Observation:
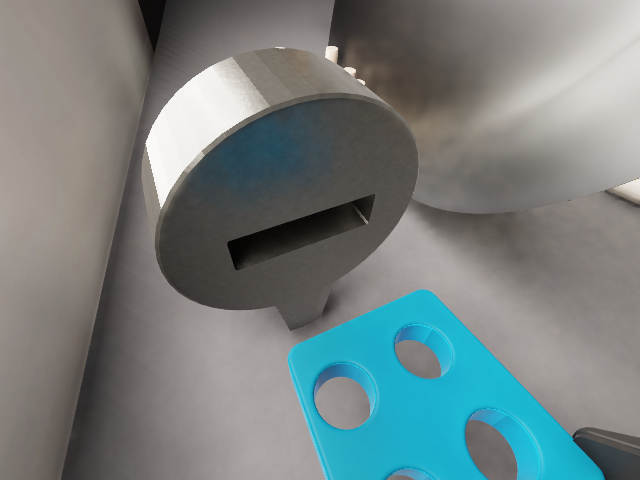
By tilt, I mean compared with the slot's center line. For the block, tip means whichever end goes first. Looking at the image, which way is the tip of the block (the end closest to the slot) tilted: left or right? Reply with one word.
left
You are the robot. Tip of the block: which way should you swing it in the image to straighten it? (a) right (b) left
a
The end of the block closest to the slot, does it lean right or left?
It leans left.
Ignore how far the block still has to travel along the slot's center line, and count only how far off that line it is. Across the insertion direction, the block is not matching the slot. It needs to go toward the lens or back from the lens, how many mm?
Toward the lens, 2.4 mm.
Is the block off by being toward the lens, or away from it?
Away from the lens, 2.4 mm.
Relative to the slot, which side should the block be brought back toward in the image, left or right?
Right
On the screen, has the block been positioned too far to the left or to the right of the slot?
It has been positioned too far to the left.
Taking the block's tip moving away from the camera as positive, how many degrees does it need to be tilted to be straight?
-5°
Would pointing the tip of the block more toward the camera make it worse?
No
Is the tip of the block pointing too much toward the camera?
No
